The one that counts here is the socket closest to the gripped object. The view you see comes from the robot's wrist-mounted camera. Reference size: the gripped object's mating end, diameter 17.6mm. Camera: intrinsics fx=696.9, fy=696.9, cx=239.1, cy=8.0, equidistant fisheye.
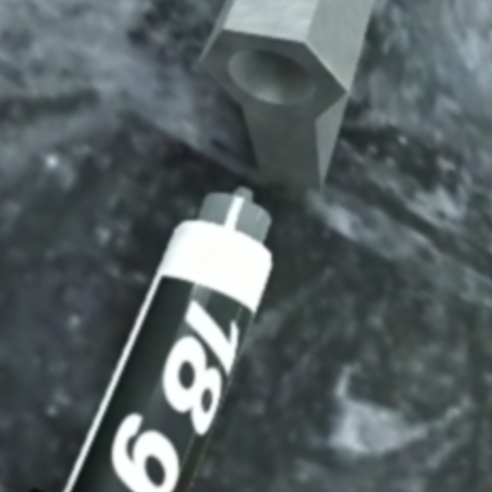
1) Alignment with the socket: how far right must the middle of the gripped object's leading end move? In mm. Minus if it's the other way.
-2.5
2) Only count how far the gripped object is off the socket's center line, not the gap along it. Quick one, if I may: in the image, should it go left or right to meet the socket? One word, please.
left
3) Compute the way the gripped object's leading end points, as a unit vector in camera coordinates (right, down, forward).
[0.32, -0.73, 0.60]
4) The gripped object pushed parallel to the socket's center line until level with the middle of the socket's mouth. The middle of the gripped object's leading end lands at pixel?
[286, 71]
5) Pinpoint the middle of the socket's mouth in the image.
[271, 78]
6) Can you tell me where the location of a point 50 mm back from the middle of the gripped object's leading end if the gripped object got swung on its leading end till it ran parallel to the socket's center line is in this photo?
[145, 455]
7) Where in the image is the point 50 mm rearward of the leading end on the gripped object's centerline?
[142, 454]
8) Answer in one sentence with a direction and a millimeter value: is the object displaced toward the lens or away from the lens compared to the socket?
It is displaced 4.2 mm toward the lens.
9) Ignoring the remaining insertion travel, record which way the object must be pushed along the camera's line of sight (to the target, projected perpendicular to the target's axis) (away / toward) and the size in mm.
Away, 4.2 mm
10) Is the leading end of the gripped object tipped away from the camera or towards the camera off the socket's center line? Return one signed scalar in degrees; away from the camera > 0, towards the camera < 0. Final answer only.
0
